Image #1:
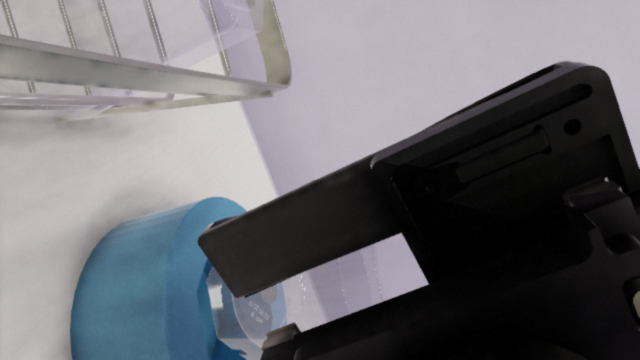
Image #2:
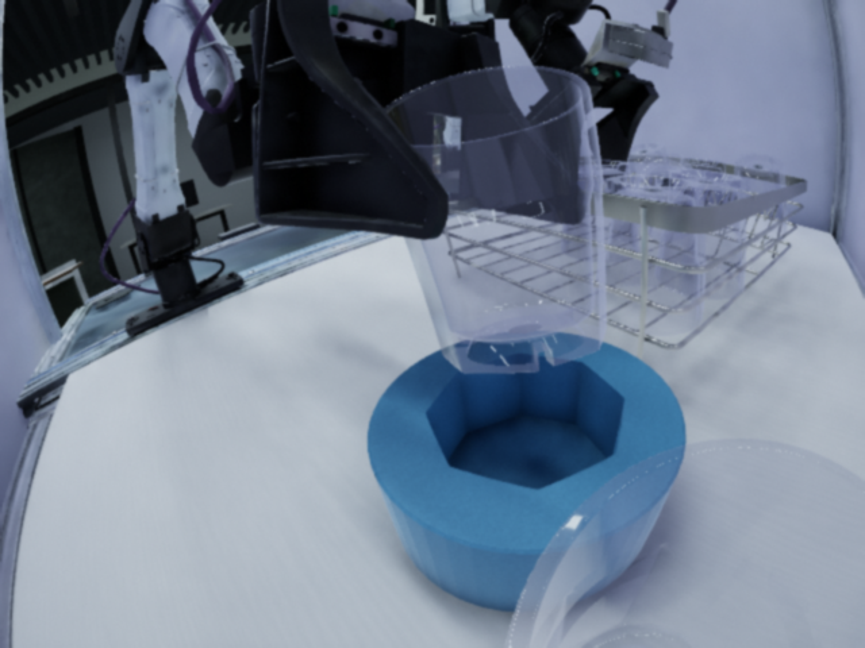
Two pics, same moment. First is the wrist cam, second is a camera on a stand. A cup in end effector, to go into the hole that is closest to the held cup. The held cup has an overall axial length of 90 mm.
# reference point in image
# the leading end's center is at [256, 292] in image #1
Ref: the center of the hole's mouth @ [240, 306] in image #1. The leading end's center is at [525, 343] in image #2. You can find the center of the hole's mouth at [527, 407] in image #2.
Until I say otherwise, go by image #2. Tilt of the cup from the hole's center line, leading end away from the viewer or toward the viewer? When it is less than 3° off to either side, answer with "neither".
Toward
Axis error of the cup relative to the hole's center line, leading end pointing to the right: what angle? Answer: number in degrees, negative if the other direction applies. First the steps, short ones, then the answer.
Leading end at [525, 343]
50 mm back along its center line: [503, 214]
If it were straight, that would be at [519, 215]
The difference has a component of 16.4 px to the left
At about 2.81 px/mm, that's 16.4 / 2.81 = 5.8 mm
Its tail end leans asin(5.8 / 50) = 7° that way, so its leading end points to the right
So: 7
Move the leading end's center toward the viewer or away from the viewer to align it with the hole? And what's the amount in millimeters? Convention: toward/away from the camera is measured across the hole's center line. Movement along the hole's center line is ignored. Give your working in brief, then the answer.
Image #2: leading end at [525, 343], hole at [527, 407]
Image #1: leading end at [256, 292], hole at [240, 306]
Let g be the gap along the axis, d the offset away from image #2's camera, and s the offset to the right in image #2
s ≈ -0.4 mm
In image #2 it looks 25.1 mm out along the axis: 0.76 g + 0.65 d = 25.1
In image #1 it looks 9.1 mm out along the axis: 0.87 g - 0.47 d + 0.17 s = 9.1
Solving: g = 19.2 mm, d = 16.1 mm
So: Toward, 16.1 mm
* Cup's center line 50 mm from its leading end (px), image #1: [340, 279]
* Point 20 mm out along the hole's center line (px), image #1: [272, 300]
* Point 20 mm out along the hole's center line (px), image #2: [526, 364]
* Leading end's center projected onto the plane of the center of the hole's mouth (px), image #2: [526, 382]
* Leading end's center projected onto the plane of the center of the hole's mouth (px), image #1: [223, 298]
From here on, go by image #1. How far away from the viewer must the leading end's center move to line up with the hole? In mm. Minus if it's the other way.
15.2
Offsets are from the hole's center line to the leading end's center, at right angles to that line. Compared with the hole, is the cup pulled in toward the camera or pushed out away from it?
Pulled in
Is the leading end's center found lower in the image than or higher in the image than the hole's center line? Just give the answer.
Higher
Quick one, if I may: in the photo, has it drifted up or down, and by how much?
Up, 5.4 mm
